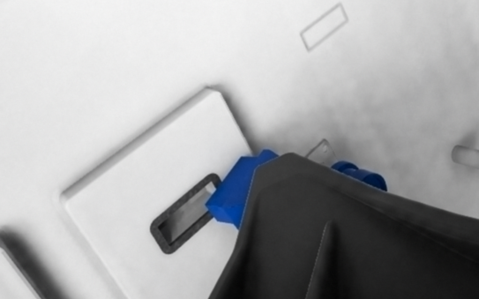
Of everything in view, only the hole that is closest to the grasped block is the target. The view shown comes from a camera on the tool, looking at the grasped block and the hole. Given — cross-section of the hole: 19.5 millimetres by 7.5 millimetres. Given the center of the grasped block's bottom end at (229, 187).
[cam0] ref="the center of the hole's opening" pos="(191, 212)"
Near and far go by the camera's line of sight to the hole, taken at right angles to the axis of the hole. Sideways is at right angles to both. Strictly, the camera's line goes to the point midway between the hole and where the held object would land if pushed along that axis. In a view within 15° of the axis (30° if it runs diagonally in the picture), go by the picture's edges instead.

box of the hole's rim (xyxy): [156, 179, 223, 247]
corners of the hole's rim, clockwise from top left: (156, 226), (212, 179), (223, 200), (169, 247)
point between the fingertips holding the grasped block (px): (287, 172)
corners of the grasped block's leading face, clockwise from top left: (241, 156), (252, 172), (217, 221), (204, 204)
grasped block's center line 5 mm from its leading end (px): (241, 188)
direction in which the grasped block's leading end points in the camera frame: [-0.69, 0.16, 0.71]
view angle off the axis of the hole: 33°
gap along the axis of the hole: 2.9 mm
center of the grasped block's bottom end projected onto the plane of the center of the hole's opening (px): (224, 185)
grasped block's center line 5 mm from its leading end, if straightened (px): (238, 192)

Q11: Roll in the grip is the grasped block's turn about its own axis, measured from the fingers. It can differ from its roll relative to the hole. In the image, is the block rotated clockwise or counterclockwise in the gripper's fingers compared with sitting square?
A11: clockwise

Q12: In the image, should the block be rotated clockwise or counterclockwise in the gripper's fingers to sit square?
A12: counterclockwise

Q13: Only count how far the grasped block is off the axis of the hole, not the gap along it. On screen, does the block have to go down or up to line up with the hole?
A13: Down

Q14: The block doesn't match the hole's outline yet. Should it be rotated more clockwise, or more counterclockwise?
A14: It should be rotated more clockwise.

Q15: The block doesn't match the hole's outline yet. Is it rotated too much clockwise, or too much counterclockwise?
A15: It's rotated too much counterclockwise.

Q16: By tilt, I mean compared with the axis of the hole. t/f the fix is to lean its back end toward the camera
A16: true

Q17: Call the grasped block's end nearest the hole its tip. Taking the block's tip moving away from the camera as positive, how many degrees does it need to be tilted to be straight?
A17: 2°

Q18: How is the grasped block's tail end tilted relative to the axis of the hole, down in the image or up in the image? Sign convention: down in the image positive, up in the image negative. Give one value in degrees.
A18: -15

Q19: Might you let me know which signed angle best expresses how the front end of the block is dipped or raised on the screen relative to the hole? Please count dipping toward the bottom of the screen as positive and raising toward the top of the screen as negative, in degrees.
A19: +15°

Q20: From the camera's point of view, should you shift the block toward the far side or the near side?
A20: The near side
